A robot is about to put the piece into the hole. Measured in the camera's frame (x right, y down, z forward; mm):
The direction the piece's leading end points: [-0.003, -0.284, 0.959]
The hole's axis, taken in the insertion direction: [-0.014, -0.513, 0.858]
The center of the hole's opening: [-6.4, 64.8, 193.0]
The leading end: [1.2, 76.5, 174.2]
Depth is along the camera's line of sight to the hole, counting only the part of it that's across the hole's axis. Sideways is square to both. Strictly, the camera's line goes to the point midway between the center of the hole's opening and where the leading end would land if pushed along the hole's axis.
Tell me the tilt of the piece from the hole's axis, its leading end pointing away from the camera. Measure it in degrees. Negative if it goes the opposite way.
14
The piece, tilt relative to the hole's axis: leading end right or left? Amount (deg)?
1° right
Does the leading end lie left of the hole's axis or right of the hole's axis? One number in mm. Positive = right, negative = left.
7.2
